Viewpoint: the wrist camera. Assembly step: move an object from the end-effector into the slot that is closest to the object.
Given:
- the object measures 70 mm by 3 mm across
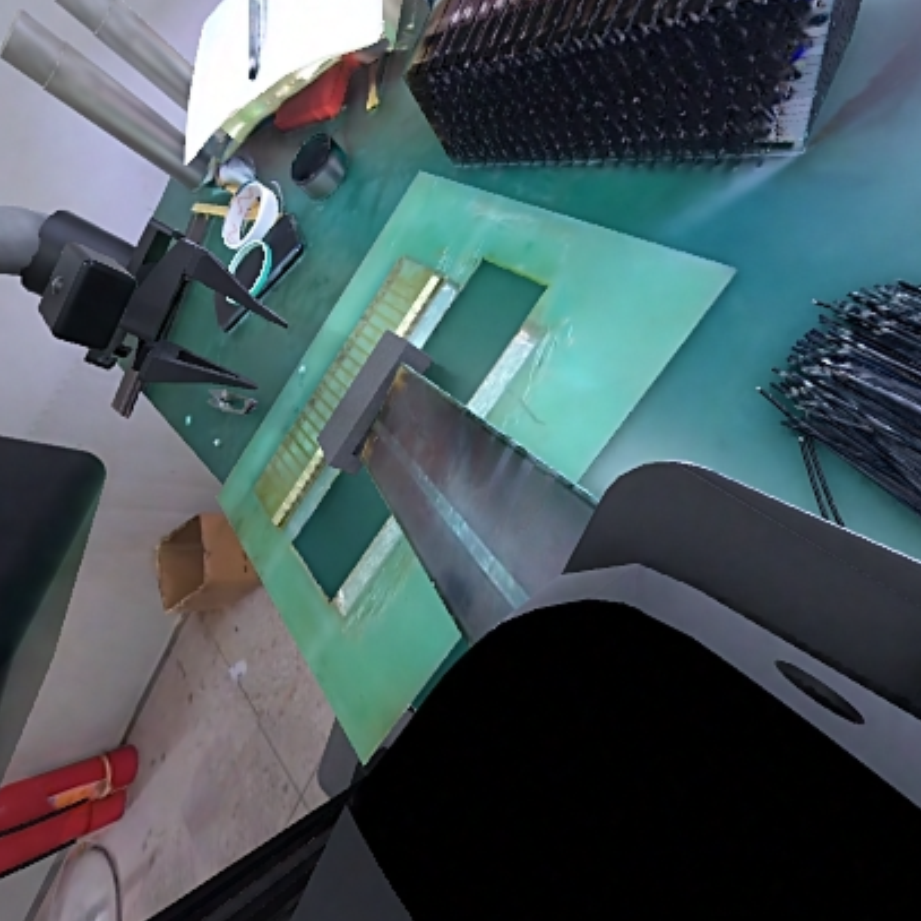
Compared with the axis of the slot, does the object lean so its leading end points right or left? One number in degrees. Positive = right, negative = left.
+1
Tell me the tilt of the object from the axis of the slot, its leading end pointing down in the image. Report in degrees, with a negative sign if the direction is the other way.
+1
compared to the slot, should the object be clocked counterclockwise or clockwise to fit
clockwise
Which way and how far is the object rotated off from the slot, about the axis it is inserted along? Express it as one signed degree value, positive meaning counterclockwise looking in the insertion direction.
+10°
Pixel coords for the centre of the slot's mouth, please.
(381, 412)
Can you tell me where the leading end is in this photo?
(381, 411)
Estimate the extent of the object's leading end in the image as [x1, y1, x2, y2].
[359, 362, 405, 458]
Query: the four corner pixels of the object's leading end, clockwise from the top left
(401, 362), (405, 364), (363, 458), (359, 457)
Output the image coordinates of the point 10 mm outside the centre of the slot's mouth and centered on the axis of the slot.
(386, 417)
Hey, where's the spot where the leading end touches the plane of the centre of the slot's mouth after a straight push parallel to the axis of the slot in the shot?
(380, 410)
